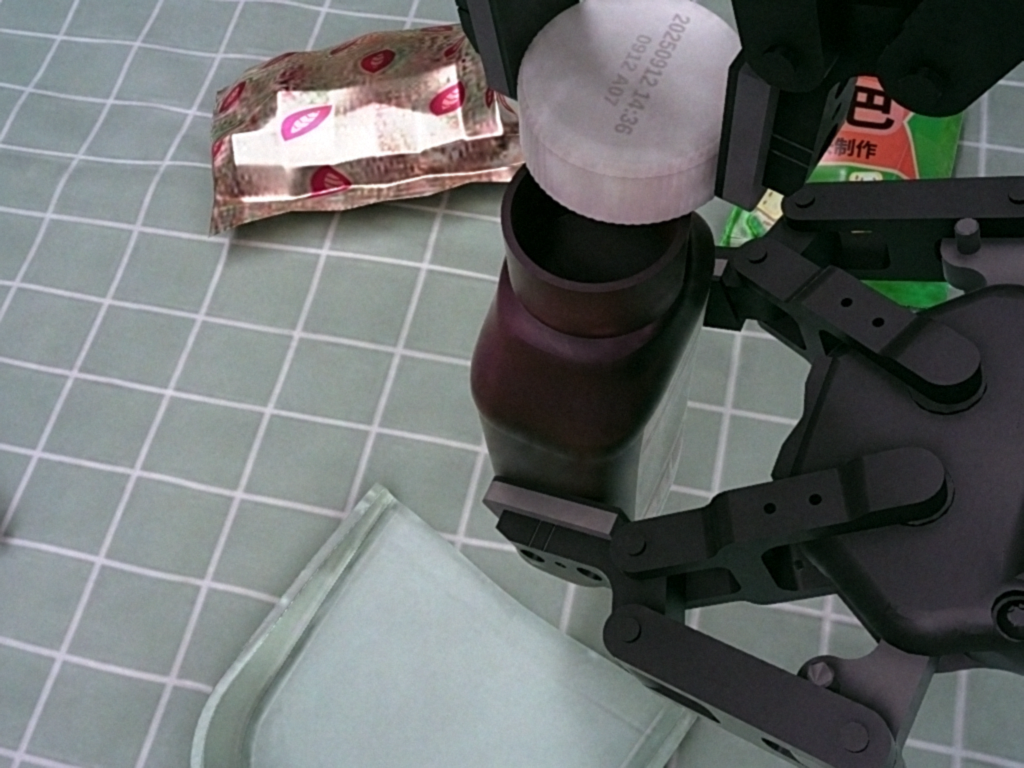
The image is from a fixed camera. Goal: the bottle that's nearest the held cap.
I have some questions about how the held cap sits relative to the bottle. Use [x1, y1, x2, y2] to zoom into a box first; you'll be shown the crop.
[380, 0, 820, 440]
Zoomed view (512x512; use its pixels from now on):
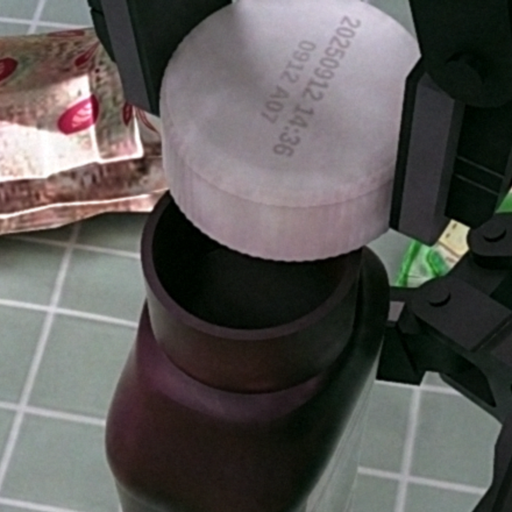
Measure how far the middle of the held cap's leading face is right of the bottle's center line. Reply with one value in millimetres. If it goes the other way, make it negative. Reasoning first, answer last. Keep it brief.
Leading end at (293, 155), bottle at (250, 244)
Gap along the axis ≈ 3.4 mm
Pushed straight on, it lands at (292, 169)
Its miss has a component of 42.1 px right
Scale that way ≈ 6.29 px/mm
Offset = 42.1 / 6.29 = 6.7 mm
Final answer: +6.7
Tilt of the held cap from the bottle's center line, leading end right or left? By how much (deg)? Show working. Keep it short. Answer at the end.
Leading end at (293, 155)
10 mm back along its center line: (296, 111)
If it were straight, that would be at (294, 112)
The difference has a component of 1.8 px right
At about 6.64 px/mm, that's 1.8 / 6.64 = 0.3 mm
Its top leans asin(0.3 / 10) = 2° that way, so its leading end points left
Final answer: 2 degrees left
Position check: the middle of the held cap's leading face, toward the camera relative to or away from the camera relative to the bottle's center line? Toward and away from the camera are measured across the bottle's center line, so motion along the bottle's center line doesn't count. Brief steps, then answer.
Leading end at (293, 155), bottle at (250, 244)
Gap along the axis ≈ 3.4 mm
Pushed straight on, it lands at (292, 169)
Its miss has a component of 74.6 px away from the camera
Scale that way ≈ 5.1 px/mm
Offset = 74.6 / 5.1 = 14.6 mm
Final answer: Away
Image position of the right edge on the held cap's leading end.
(425, 155)
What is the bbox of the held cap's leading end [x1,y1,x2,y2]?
[163, 58, 425, 263]
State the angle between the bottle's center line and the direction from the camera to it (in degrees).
35
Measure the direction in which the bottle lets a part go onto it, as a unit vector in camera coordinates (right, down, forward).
[0.09, 0.43, 0.90]
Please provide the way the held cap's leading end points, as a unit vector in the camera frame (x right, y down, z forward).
[0.06, 0.44, 0.89]
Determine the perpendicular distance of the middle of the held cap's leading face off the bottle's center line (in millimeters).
16.1
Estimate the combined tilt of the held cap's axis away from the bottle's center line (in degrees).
2
